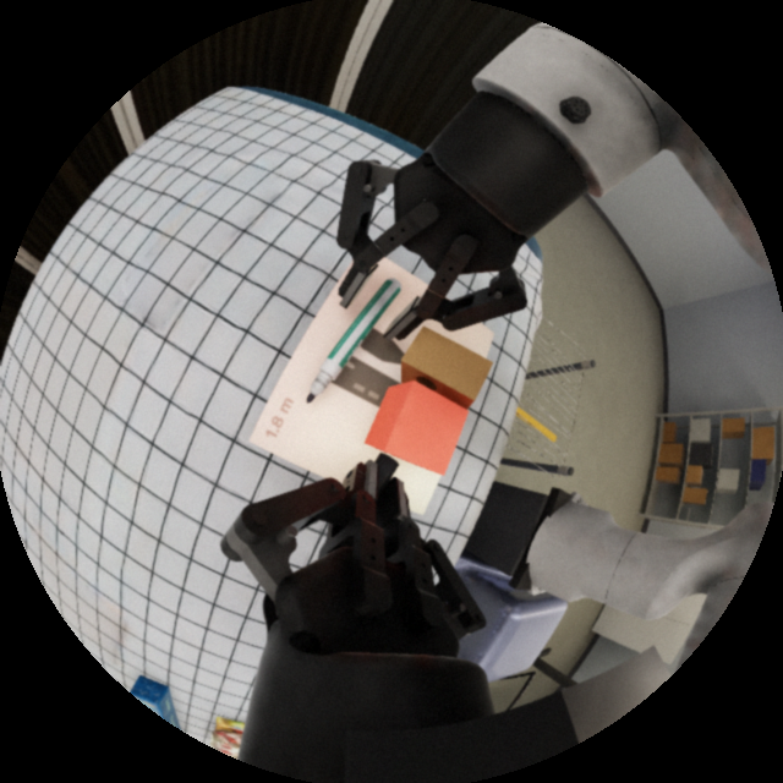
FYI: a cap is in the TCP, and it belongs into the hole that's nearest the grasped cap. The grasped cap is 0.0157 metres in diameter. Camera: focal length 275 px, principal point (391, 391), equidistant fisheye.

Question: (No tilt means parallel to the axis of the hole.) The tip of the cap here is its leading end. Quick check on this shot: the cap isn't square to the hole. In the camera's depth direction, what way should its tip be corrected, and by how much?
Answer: Toward the camera, 9°
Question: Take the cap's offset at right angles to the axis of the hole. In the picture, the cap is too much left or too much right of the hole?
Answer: Too much right
